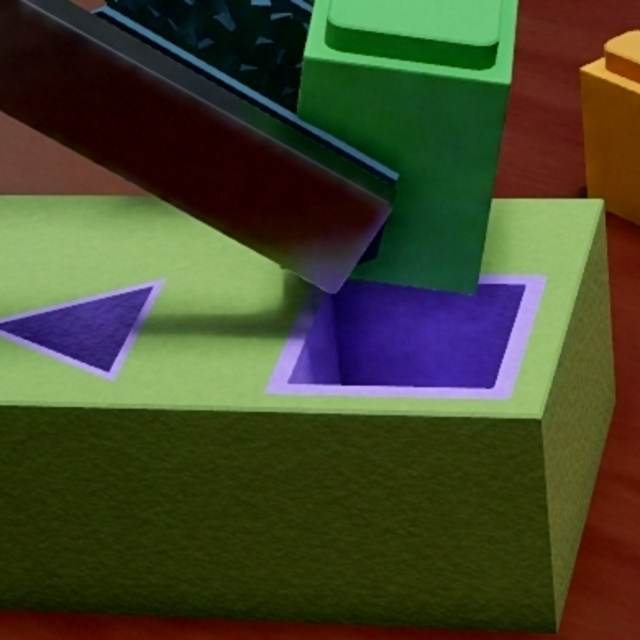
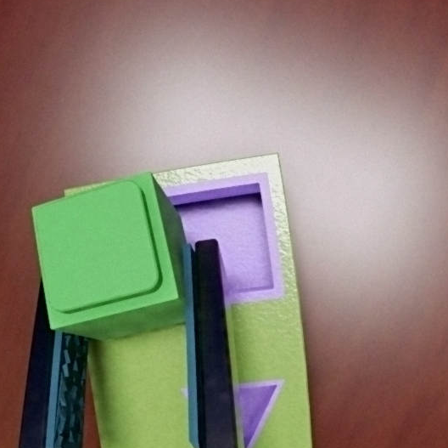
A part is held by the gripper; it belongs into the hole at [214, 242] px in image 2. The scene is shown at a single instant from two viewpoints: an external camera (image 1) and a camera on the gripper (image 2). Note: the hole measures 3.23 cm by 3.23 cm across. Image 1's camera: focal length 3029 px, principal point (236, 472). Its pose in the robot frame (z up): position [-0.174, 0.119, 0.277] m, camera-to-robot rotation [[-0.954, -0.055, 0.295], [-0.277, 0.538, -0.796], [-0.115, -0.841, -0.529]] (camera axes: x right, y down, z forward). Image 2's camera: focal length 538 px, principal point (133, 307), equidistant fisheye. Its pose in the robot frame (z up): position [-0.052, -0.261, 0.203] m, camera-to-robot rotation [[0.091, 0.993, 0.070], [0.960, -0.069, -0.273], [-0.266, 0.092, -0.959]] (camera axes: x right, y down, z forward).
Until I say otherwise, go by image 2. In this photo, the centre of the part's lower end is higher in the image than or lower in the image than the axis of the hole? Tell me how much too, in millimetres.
11.0 mm lower
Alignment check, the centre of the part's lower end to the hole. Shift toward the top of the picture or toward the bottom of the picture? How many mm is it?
11.0 mm up
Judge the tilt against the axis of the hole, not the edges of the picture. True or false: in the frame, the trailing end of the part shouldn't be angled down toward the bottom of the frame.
False
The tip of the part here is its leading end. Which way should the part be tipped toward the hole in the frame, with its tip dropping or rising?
rising
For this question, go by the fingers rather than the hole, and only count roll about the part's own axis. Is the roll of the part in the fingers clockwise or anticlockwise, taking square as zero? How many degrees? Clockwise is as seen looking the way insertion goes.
6° anticlockwise
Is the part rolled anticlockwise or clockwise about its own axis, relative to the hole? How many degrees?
7° anticlockwise
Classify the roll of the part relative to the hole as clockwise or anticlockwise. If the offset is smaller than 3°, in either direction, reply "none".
anticlockwise
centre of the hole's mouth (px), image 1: (409, 333)
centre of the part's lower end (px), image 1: (384, 231)
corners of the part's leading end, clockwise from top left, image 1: (298, 169), (486, 195), (476, 296), (278, 268)
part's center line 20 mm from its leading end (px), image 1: (399, 124)
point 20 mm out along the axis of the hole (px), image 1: (397, 220)
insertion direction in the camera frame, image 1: [0.12, 0.84, 0.53]
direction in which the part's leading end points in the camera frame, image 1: [-0.09, 0.80, 0.59]
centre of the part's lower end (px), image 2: (141, 278)
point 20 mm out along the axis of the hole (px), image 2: (205, 240)
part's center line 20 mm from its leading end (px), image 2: (122, 265)
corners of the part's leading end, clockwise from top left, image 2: (84, 242), (180, 215), (203, 317), (102, 340)
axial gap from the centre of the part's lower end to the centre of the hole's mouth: 5.8 mm
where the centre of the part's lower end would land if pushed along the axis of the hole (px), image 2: (146, 277)
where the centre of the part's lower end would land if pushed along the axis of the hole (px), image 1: (388, 262)
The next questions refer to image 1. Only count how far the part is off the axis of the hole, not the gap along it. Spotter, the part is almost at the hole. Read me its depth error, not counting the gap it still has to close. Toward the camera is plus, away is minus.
-23.9 mm
